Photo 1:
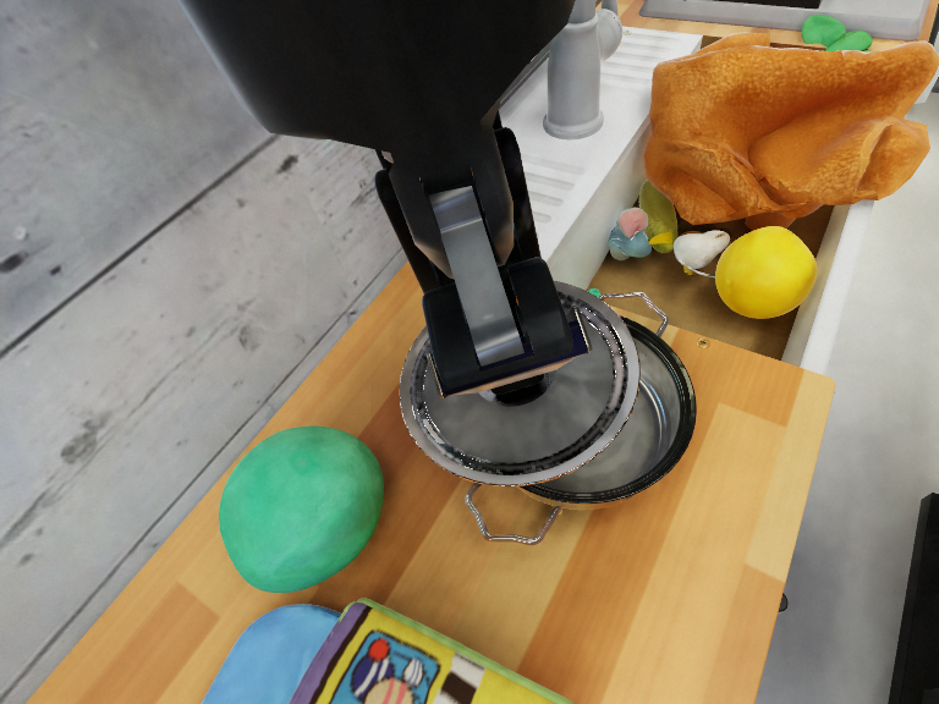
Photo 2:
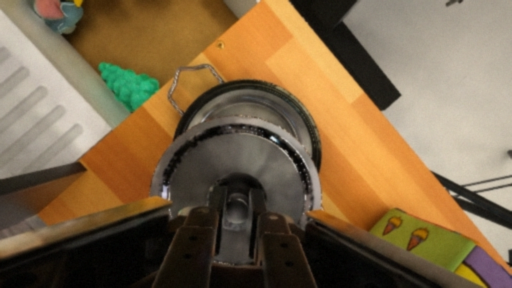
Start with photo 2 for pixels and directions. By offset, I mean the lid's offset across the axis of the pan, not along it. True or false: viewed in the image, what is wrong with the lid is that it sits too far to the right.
False
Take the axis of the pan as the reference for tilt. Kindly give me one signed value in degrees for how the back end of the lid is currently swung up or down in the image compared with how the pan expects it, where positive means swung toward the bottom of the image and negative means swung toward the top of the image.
+5°
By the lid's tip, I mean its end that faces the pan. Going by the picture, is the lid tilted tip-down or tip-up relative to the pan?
tip-up
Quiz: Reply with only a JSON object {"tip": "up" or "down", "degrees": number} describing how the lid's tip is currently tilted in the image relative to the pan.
{"tip": "up", "degrees": 5}
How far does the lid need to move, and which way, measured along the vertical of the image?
25 mm toward the top
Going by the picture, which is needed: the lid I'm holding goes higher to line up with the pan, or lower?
higher
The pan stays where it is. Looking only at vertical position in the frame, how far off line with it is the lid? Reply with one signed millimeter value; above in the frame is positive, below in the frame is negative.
-25 mm
